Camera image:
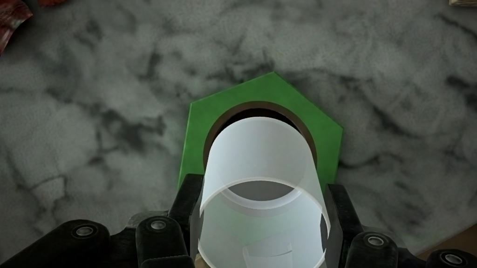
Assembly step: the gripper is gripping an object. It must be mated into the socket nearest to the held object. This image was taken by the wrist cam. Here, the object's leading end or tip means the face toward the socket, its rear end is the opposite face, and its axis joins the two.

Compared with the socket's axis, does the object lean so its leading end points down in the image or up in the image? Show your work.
Leading end at [260, 162]
30 mm back along its center line: [260, 204]
If it were straight, that would be at [260, 171]
The difference has a component of 34.1 px down in the image
At about 2.7 px/mm, that's 34.1 / 2.7 = 12.6 mm
Its rear end leans asin(12.6 / 30) = 25° that way, so its leading end points up in the image
Final answer: Up

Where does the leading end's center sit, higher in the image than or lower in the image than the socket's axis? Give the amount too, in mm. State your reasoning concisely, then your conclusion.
Leading end at [260, 162], socket at [259, 159]
Gap along the axis ≈ 12.8 mm
Pushed straight in, it lands at [260, 159]
Its miss has a component of 0.1 px down in the image
Scale that way ≈ 2.19 px/mm
Offset = 0.1 / 2.19 = 0.0 mm
Final answer: 0.0 mm

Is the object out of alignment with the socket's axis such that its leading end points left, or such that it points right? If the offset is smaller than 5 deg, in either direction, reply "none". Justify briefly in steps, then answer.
Leading end at [260, 162]
30 mm back along its center line: [260, 204]
If it were straight, that would be at [260, 171]
The difference has a component of 0.4 px right
At about 2.72 px/mm, that's 0.4 / 2.72 = 0.1 mm
Its rear end leans asin(0.1 / 30) = 0° that way
Final answer: none
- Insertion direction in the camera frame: [0.05, -0.04, 1.00]
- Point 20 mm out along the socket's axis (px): [259, 164]
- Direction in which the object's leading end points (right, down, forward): [0.04, -0.46, 0.89]
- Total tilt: 25 deg
